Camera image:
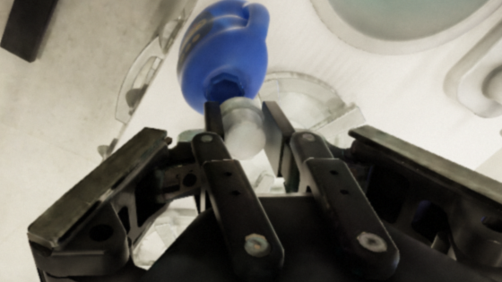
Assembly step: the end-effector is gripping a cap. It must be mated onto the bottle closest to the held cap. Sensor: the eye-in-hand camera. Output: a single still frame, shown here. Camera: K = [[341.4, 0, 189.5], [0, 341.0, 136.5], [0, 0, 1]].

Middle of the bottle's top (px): [225, 94]
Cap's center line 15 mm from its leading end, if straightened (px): [241, 131]
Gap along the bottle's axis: 5 mm
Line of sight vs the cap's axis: 30 degrees
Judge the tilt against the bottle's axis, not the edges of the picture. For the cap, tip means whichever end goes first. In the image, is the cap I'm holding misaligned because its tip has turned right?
No
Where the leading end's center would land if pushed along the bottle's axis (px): [237, 114]
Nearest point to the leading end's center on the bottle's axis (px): [226, 98]
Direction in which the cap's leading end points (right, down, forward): [-0.02, -0.52, 0.85]
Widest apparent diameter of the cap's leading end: 49 px
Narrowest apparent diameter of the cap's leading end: 41 px
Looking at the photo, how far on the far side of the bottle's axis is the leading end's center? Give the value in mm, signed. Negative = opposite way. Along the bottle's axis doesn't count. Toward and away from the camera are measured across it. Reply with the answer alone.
12
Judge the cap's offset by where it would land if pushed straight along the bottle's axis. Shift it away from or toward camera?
Toward
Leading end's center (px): [238, 117]
